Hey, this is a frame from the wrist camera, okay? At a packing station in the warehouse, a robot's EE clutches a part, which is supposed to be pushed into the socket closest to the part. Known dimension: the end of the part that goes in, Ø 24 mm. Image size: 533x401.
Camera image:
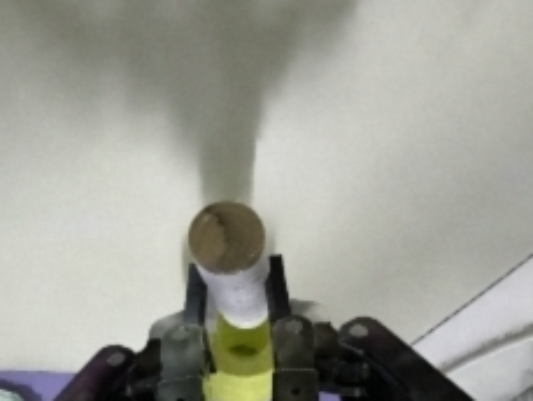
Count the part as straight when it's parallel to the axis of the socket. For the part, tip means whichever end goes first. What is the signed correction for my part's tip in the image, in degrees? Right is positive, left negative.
-5°
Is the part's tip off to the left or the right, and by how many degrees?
The right, 5°
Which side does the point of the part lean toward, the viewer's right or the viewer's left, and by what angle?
The viewer's right, 5°
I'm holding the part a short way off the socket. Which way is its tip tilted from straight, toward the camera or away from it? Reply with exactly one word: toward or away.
away
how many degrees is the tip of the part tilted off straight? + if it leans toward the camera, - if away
-18°
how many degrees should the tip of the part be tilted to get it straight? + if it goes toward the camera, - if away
+18°
